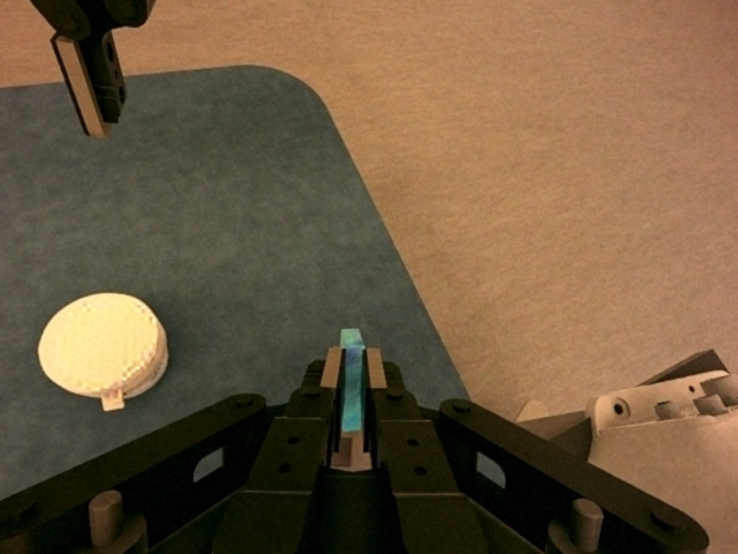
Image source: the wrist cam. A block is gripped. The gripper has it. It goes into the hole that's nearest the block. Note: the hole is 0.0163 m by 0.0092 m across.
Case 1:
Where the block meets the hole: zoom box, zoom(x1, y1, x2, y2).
zoom(220, 270, 440, 490)
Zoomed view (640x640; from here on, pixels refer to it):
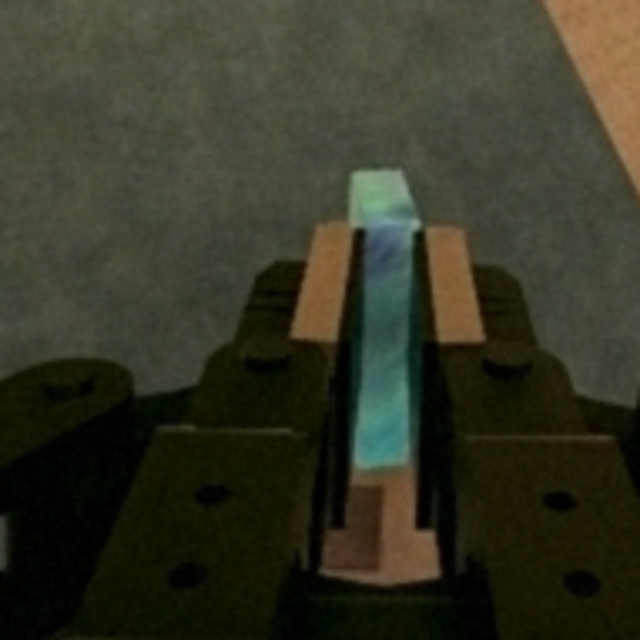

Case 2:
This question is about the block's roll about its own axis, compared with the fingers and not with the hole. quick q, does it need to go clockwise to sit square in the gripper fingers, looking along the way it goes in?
yes

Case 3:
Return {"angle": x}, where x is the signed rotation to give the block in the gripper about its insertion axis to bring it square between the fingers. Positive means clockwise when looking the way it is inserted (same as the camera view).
{"angle": 11}
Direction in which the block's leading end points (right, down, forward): [-0.05, 0.92, 0.39]

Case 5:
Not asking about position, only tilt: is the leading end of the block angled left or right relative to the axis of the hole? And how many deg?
Right, 1 degree

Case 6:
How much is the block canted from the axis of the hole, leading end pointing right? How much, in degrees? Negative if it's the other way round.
+1
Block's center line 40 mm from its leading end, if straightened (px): (390, 210)

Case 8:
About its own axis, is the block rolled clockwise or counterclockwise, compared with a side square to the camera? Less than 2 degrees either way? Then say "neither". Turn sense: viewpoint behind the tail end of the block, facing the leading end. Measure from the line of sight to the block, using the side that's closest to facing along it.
Counterclockwise

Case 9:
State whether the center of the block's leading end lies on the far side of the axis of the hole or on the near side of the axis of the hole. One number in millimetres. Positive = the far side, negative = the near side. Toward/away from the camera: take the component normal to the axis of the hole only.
+4.9
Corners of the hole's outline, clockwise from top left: (327, 484), (384, 486), (384, 571), (321, 569)
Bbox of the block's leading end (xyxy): [343, 397, 407, 471]

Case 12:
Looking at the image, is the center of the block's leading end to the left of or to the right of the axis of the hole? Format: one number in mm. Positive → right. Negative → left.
+1.9
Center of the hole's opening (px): (354, 526)

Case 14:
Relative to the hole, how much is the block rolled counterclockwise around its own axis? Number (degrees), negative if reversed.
+10

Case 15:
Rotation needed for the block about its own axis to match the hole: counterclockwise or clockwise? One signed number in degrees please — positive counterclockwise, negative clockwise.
-10
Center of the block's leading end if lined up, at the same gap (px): (359, 456)
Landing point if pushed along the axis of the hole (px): (368, 501)
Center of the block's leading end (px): (374, 432)
